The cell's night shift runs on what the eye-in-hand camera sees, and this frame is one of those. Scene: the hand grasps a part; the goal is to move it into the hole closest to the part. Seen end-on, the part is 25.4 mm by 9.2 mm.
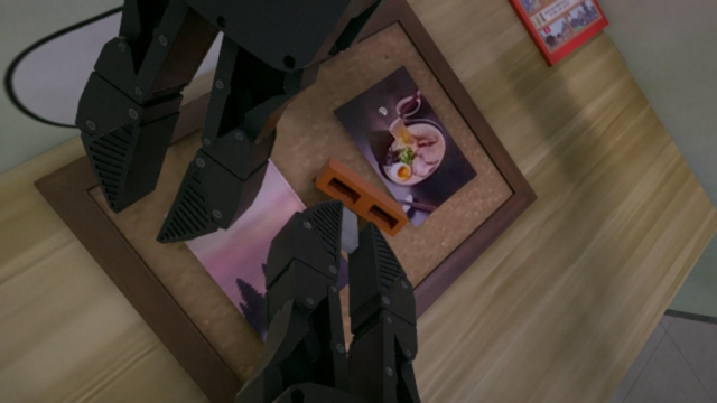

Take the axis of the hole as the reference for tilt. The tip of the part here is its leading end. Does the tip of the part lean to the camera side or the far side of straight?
It leans to the camera side, by 5.8°.

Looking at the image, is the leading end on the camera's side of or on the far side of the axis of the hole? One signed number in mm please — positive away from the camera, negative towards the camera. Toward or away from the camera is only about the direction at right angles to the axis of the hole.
12.1

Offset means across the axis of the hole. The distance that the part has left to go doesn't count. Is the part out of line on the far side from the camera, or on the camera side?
On the far side from the camera, 12.1 mm.
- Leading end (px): x=341, y=210
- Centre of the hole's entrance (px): x=343, y=191
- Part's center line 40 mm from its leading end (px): x=342, y=241
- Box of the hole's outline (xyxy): [325, 176, 361, 205]
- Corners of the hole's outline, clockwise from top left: x=333, y=176, x=361, y=195, x=353, y=205, x=325, y=187
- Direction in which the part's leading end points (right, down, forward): [-0.07, -0.48, 0.87]
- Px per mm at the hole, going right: 1.3
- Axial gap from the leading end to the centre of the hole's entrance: 9.2 mm
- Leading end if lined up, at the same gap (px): x=343, y=195
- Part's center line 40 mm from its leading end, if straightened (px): x=341, y=235
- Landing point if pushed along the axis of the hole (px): x=340, y=205
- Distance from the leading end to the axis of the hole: 12.4 mm
